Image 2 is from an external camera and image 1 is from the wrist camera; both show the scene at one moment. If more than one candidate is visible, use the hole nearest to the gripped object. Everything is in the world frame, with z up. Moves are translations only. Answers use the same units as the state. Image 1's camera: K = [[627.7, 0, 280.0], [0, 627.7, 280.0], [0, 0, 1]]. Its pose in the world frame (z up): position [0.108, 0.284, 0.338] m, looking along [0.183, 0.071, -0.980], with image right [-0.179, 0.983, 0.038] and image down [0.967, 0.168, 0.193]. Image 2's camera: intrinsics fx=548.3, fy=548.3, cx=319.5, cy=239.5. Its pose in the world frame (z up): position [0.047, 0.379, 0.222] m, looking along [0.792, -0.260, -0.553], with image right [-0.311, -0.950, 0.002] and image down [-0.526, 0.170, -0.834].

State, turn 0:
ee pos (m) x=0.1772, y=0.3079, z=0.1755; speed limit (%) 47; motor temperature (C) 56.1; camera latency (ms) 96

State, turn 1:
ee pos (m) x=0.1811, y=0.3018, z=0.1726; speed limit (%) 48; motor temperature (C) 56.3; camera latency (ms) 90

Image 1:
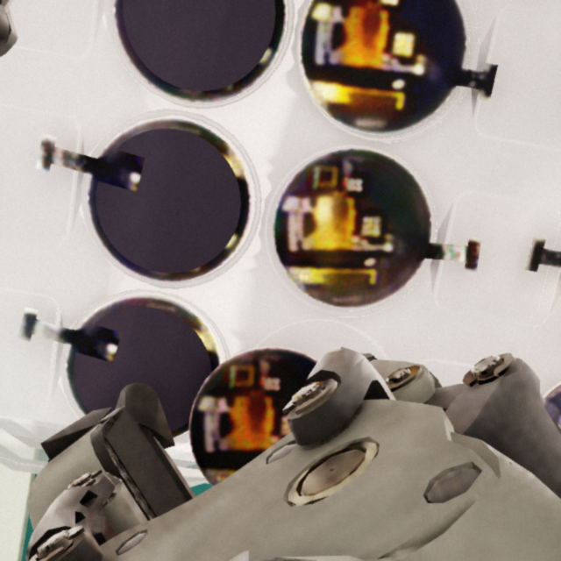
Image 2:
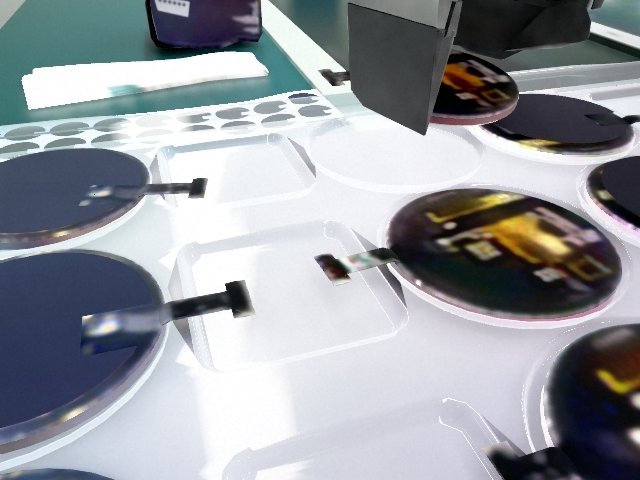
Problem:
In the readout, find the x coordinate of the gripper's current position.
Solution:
0.1811 m

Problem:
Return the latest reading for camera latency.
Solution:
90 ms
